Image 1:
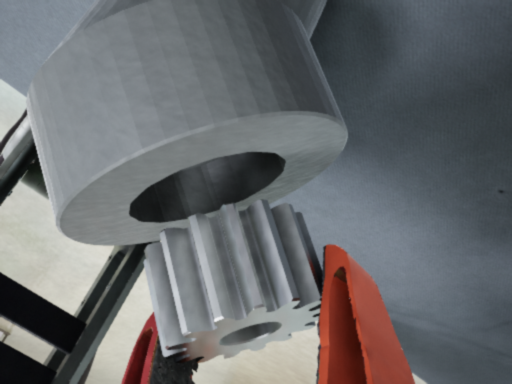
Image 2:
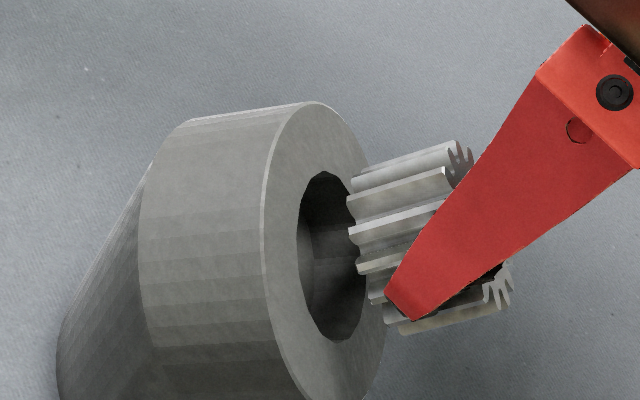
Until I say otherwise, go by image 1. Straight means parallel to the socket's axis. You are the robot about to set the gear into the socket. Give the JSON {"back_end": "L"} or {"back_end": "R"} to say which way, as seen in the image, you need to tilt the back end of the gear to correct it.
{"back_end": "R"}
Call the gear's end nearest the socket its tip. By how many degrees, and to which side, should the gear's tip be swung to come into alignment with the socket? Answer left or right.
3 degrees, left
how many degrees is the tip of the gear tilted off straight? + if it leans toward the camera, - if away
-10°
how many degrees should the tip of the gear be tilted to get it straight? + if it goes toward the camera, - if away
+10°
